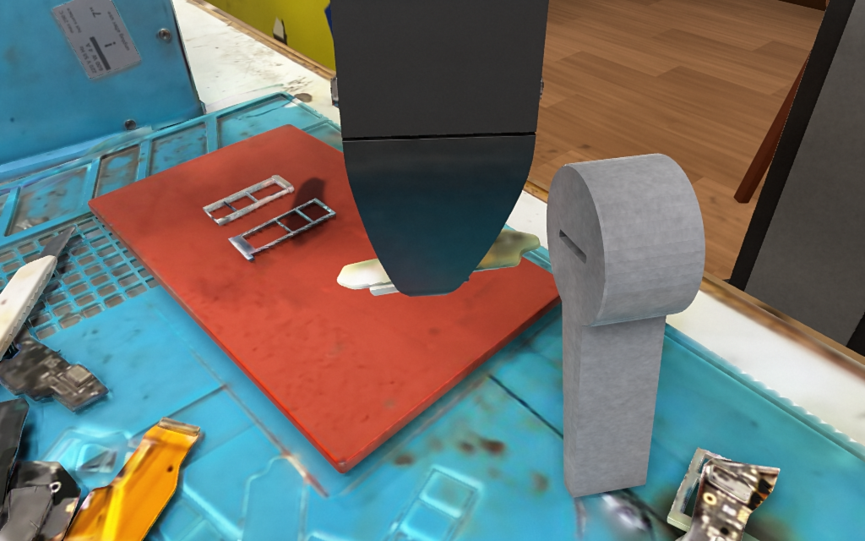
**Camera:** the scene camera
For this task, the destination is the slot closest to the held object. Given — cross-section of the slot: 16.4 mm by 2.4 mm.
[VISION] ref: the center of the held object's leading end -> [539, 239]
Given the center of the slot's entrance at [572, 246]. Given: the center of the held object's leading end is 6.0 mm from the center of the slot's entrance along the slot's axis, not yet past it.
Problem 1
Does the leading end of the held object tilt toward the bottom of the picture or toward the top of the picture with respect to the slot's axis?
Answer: Up

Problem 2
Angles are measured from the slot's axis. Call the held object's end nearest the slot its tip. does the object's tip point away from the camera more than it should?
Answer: no

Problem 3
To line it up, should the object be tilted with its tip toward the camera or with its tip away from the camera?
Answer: Tilt it 2° with its tip away from the camera.
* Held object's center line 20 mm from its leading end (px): [452, 259]
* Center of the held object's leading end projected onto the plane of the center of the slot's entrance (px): [565, 236]

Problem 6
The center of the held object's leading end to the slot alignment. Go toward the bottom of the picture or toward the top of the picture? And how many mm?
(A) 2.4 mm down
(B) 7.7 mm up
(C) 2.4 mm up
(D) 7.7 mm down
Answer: A

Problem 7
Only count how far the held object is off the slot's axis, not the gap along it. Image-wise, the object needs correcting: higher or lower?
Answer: Lower
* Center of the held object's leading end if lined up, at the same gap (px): [545, 249]

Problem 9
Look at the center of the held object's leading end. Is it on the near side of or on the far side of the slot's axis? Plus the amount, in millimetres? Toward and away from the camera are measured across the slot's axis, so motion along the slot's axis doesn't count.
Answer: 3.7 mm to the far side

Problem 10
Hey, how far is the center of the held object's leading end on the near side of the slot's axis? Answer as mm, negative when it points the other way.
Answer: -3.7

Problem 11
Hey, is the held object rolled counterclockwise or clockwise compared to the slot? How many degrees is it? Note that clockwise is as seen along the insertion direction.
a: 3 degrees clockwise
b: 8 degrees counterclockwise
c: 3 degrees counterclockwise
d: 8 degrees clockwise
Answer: d

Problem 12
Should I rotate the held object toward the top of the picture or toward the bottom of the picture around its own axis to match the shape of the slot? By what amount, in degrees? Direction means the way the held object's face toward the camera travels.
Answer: 8 degrees up
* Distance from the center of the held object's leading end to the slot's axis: 4.4 mm
